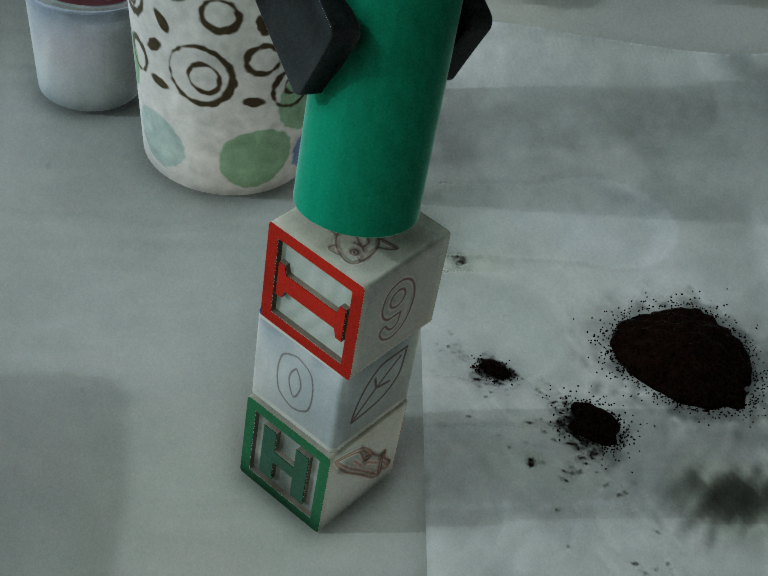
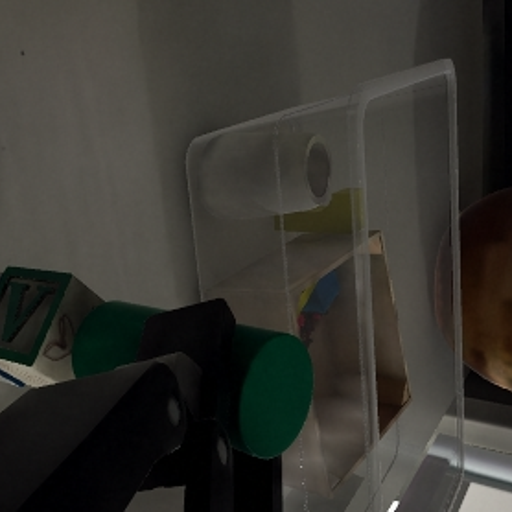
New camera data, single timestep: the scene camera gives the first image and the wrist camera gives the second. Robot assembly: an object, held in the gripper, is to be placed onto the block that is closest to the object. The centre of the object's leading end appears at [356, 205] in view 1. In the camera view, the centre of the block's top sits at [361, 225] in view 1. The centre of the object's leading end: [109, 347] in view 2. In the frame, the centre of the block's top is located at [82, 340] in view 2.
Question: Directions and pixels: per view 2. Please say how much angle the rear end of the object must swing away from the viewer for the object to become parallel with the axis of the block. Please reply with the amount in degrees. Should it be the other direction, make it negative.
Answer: 9.6
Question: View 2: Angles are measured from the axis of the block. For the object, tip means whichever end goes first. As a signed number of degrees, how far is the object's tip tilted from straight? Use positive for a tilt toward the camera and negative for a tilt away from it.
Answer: -9.6°
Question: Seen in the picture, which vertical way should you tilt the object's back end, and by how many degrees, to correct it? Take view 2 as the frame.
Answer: Up, 3.4°
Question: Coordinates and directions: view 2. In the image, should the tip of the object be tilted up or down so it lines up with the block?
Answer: down
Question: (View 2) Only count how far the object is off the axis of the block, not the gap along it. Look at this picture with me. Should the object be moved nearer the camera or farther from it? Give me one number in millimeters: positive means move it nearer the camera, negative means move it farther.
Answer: +4 mm
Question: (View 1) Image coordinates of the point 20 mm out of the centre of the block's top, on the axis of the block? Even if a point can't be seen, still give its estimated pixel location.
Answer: [372, 156]
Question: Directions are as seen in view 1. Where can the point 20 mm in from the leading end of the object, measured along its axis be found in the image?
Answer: [368, 124]
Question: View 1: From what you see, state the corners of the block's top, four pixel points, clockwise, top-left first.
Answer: [268, 219], [357, 169], [452, 231], [364, 288]
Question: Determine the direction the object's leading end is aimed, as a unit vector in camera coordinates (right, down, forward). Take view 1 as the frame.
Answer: [-0.15, 0.84, 0.52]
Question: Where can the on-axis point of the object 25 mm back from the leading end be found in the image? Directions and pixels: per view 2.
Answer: [168, 366]
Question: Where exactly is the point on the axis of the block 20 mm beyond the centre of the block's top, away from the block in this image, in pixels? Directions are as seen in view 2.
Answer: [134, 350]
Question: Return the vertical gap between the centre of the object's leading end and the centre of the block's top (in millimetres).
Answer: 8
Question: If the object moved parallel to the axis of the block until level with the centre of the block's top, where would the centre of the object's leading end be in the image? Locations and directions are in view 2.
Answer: [89, 343]
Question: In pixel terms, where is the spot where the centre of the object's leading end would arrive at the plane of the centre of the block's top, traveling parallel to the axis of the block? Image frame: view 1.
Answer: [351, 233]
